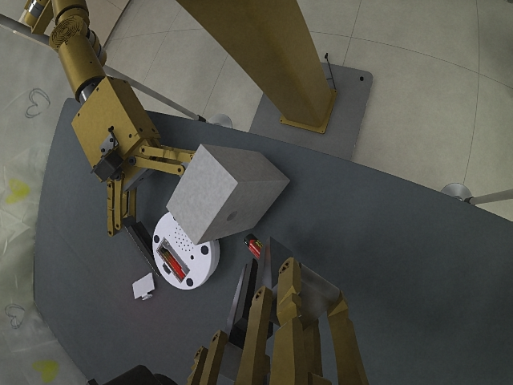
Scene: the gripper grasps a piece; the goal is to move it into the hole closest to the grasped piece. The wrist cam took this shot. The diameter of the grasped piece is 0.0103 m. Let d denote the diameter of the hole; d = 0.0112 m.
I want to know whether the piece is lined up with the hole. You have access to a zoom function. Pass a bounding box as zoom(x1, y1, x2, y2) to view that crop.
zoom(190, 190, 290, 290)
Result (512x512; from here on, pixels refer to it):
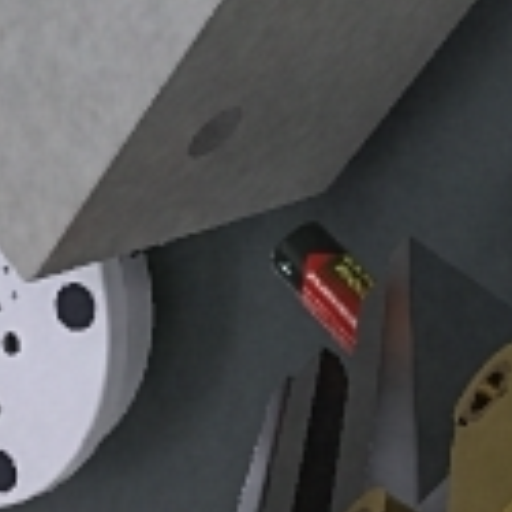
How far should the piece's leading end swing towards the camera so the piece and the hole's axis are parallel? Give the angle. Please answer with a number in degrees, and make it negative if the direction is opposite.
+9.7
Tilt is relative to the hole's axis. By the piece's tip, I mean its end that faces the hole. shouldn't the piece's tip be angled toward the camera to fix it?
yes
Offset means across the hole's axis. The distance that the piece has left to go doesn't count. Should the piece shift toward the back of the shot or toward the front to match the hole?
Toward the front
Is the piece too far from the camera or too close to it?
Too far from the camera, by 4 mm.
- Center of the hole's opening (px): [215, 132]
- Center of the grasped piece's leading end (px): [292, 239]
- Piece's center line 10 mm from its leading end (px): [333, 284]
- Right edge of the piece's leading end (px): [316, 217]
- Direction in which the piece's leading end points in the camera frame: [-0.63, -0.59, 0.50]
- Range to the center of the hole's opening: 20.7 cm
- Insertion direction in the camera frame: [-0.66, -0.67, 0.36]
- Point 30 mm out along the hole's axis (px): [342, 272]
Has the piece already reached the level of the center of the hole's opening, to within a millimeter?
No
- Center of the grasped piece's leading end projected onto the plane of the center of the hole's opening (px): [210, 148]
